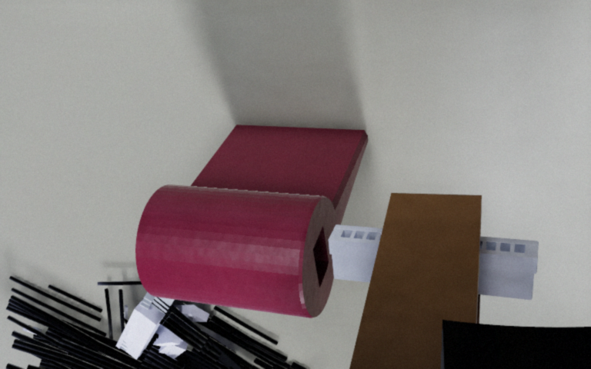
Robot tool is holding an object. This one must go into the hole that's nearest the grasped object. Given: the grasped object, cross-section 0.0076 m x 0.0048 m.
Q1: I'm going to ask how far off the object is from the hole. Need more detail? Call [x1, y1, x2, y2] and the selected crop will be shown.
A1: [251, 29, 591, 369]
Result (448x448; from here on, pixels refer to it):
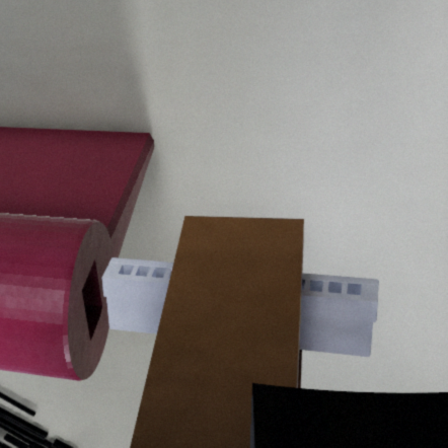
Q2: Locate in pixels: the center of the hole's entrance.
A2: [92, 300]
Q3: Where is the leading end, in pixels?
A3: [108, 292]
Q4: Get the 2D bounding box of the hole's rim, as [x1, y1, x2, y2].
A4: [81, 258, 103, 341]
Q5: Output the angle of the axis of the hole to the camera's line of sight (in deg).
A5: 74°
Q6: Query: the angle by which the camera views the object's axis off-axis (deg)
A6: 75°
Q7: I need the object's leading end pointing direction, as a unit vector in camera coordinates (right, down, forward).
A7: [-0.94, -0.06, 0.33]
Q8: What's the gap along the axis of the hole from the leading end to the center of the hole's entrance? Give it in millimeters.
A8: 4.1 mm
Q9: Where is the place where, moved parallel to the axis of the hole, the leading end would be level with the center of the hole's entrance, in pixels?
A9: [76, 289]
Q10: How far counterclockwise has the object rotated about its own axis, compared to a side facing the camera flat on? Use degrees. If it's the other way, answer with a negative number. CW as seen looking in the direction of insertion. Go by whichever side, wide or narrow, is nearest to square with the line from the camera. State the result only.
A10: 34
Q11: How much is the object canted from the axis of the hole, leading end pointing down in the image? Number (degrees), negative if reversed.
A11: 0
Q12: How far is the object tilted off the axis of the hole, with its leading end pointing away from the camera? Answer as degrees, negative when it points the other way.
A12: 0
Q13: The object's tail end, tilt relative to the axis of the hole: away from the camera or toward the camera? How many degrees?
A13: 0°
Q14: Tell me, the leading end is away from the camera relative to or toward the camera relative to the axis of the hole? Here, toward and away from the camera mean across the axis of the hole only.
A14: toward
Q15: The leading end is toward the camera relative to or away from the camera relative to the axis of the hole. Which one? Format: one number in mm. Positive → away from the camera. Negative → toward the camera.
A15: -7.7
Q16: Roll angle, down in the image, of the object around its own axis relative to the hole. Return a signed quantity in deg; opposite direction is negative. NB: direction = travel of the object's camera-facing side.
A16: -9
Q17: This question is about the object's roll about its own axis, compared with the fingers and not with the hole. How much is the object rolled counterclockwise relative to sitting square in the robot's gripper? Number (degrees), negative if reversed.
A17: -10
